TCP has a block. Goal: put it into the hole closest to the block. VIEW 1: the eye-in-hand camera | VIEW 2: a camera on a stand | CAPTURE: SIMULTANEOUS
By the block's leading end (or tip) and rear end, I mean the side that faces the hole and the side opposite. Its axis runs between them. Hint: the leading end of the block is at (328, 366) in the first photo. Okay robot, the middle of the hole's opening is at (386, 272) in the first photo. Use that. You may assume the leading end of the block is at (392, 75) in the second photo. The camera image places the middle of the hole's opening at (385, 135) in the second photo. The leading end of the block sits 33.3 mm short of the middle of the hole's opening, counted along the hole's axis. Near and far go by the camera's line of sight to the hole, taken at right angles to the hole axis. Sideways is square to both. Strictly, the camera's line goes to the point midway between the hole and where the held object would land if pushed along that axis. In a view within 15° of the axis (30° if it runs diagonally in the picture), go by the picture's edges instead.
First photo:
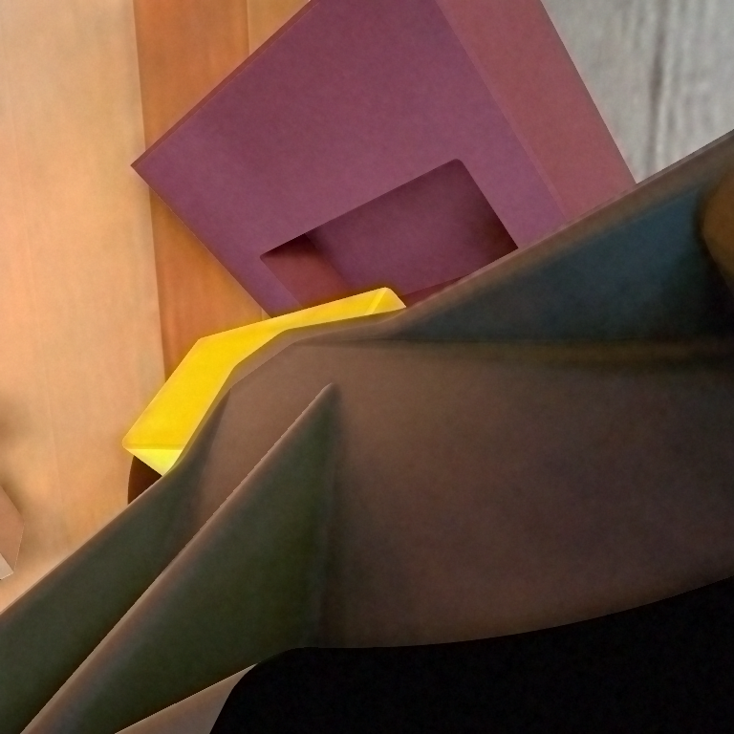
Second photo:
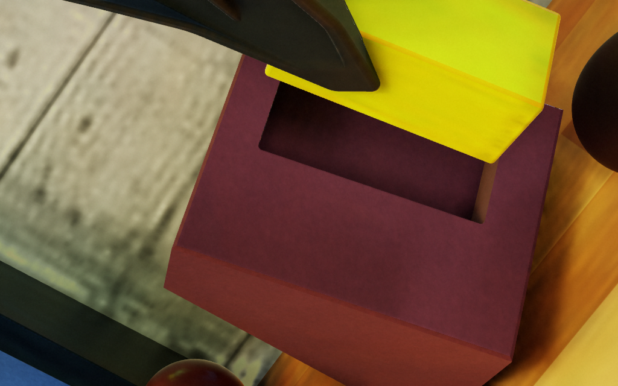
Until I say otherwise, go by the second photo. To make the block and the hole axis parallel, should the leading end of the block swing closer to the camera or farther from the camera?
farther
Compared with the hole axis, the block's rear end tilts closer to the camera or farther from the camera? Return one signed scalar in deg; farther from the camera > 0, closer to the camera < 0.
4
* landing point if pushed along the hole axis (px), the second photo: (361, 136)
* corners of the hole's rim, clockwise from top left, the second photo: (291, 48), (507, 122), (483, 225), (257, 148)
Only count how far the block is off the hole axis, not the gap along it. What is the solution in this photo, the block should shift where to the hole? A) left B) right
B
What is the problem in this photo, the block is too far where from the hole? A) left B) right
A
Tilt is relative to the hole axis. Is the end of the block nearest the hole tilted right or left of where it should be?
left
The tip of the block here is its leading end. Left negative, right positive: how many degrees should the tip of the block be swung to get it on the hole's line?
4°
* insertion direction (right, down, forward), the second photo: [-0.18, 0.40, 0.90]
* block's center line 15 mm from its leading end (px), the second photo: (413, 42)
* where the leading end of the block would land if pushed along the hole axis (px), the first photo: (399, 255)
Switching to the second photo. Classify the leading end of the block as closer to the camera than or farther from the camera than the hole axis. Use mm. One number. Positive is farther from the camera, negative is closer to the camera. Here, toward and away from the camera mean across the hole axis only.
-3.7
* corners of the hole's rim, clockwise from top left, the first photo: (257, 256), (458, 156), (547, 292), (339, 348)
